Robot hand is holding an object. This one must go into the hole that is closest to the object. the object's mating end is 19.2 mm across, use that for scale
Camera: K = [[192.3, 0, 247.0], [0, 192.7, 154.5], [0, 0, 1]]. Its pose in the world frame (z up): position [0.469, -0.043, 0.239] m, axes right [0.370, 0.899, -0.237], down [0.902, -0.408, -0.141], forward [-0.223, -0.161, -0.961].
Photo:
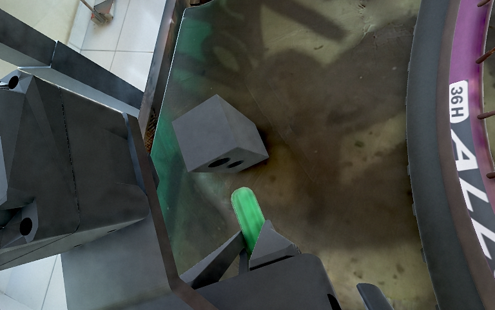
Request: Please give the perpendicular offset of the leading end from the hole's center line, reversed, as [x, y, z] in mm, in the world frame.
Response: [0.0, -8.9, -3.3]
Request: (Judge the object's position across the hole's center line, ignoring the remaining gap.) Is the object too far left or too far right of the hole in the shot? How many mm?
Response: Right, 7.6 mm
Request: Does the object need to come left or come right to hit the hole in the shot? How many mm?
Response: Left, 7.6 mm
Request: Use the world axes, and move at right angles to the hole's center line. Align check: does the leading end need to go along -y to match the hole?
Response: Yes
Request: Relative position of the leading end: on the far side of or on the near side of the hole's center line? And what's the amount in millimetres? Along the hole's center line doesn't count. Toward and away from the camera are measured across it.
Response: Unclear from this view: somewhere between 13.0 mm to the near side and 2.0 mm to the far side. I'd look again from closer, or from another side.
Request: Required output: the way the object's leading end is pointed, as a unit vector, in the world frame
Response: [-1.00, -0.02, -0.03]
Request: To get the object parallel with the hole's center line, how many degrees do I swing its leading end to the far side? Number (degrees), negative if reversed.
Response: -2
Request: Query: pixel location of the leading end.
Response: [239, 188]
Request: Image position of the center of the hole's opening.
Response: [219, 162]
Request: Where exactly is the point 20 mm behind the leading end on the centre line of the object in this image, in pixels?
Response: [248, 212]
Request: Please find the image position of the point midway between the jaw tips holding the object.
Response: [257, 231]
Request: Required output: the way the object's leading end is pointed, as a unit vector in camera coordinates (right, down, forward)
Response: [-0.38, -0.89, 0.25]
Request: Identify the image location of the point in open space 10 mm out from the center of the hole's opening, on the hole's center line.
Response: [223, 173]
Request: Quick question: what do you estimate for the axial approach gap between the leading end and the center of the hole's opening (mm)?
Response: 27.2
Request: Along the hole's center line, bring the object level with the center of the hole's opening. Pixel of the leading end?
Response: [227, 158]
